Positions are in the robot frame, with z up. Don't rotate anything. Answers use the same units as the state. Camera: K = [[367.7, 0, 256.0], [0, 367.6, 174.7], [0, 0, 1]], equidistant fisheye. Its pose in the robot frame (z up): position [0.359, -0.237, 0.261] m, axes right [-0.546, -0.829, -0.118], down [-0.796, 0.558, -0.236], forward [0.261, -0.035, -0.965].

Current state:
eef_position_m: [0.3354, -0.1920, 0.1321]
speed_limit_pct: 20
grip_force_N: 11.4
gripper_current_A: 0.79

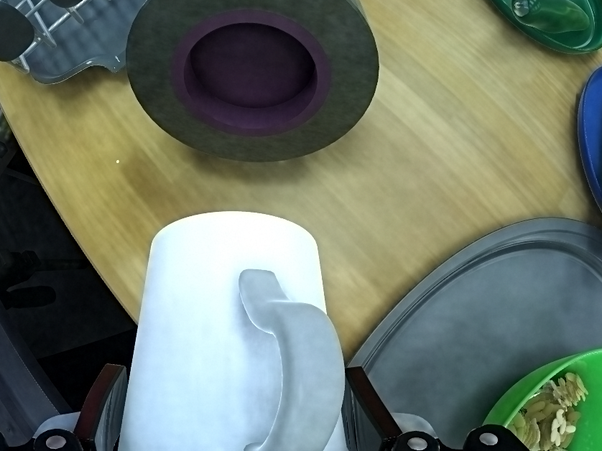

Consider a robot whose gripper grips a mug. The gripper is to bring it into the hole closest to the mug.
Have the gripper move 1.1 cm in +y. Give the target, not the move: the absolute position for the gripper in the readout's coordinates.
[0.3354, -0.1810, 0.1321]
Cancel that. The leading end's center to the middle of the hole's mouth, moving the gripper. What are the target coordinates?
[0.4028, -0.2403, 0.1141]
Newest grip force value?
11.4 N
